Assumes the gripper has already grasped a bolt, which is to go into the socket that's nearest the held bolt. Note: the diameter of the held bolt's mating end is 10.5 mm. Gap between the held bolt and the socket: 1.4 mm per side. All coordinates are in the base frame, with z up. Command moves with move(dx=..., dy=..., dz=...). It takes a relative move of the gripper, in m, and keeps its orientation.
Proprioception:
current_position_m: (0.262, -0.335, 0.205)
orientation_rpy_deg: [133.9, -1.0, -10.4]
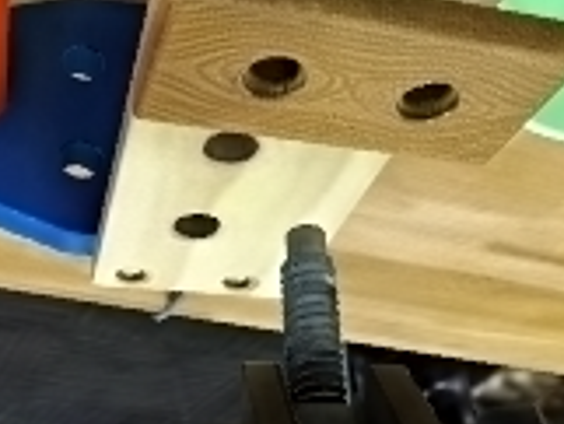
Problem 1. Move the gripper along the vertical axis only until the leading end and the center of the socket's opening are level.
move(dx=0.000, dy=0.000, dz=-0.033)

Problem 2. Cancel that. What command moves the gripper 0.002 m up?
move(dx=0.000, dy=0.000, dz=0.002)
